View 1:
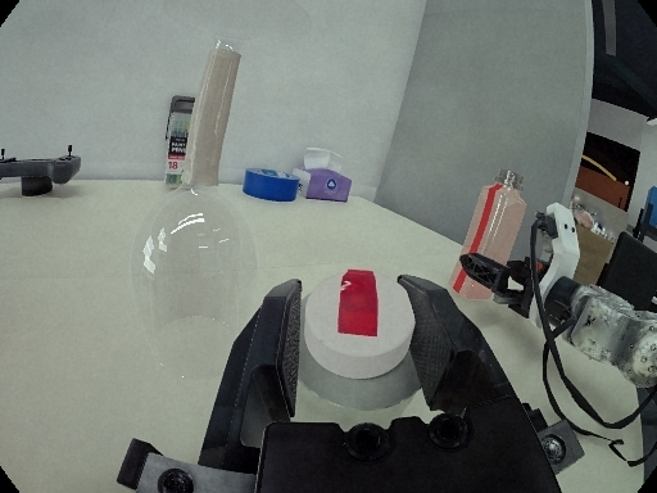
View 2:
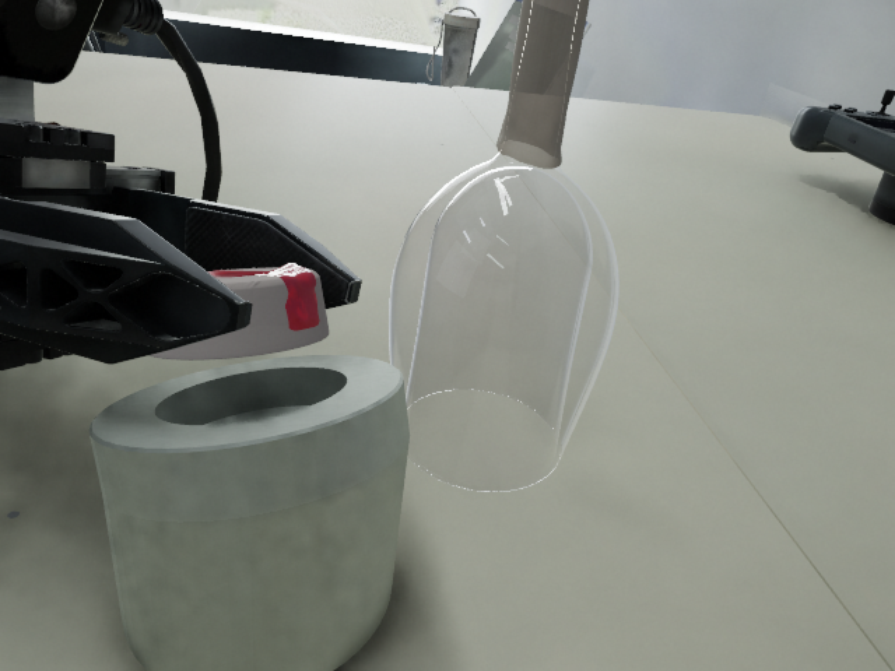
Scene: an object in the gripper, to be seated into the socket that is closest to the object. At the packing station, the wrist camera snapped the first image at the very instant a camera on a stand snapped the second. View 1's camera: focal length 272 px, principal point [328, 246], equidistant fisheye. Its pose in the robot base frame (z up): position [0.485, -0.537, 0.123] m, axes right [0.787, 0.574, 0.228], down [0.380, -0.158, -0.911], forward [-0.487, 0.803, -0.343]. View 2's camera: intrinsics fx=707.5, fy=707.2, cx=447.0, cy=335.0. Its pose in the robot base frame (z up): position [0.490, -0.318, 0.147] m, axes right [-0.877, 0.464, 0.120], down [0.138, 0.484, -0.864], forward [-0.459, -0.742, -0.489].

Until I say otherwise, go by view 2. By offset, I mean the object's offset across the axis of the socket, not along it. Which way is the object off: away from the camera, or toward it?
away

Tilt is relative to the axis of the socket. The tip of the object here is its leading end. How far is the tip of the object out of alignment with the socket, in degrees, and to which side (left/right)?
3 degrees, left

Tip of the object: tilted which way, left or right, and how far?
3° to the left

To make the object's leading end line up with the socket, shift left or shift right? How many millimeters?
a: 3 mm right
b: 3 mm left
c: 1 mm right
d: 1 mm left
c

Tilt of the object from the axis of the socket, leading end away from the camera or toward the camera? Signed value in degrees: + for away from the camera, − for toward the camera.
-1

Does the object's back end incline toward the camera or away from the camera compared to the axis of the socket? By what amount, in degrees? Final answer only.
Away, 1 degree
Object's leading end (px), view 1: [358, 330]
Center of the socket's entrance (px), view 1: [362, 335]
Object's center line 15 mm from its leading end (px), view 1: [361, 305]
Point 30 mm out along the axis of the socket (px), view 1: [375, 287]
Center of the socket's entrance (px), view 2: [253, 392]
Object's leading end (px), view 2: [238, 340]
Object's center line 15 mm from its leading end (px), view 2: [232, 274]
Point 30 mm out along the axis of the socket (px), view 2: [231, 256]
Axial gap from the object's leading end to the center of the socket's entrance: 11 mm
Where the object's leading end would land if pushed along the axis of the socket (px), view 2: [246, 387]
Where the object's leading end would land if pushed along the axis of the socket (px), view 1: [355, 345]

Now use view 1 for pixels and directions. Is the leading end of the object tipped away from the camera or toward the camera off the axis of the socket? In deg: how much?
Toward, 1 degree
